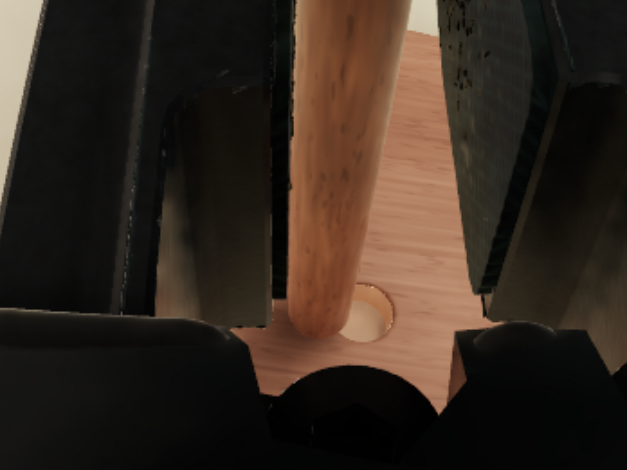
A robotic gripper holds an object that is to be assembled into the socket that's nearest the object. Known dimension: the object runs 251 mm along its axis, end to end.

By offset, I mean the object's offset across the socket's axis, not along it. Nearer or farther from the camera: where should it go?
farther
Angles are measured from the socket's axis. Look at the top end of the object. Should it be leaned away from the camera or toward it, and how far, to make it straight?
Away from the camera, 6 degrees
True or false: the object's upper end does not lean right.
true
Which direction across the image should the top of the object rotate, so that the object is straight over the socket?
Right
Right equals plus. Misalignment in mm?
-8.1 mm
